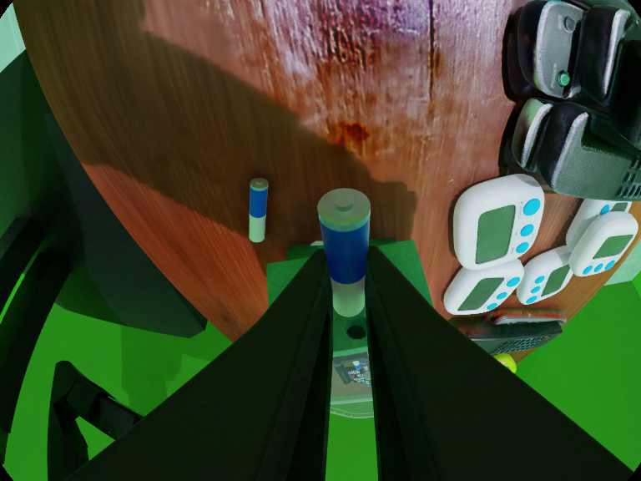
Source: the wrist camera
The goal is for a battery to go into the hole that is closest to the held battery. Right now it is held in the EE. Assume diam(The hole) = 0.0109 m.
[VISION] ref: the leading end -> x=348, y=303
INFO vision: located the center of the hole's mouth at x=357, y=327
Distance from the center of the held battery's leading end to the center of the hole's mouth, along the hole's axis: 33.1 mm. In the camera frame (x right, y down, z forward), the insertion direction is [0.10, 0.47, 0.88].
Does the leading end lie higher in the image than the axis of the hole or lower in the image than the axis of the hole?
higher
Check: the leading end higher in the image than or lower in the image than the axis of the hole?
higher
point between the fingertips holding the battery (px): x=347, y=266
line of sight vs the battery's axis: 25°
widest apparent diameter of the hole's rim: 25 px
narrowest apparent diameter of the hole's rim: 24 px
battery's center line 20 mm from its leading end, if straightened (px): x=348, y=283
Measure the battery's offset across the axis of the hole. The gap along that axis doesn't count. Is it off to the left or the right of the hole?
left
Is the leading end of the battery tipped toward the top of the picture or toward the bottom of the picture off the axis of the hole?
down
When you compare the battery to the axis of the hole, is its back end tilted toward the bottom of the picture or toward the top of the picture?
up
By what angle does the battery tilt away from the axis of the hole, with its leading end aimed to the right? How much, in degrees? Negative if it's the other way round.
0
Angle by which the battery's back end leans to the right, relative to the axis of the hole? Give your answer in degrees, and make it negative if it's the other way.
0
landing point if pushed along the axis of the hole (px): x=348, y=321
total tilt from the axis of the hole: 10°
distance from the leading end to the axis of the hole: 4.6 mm
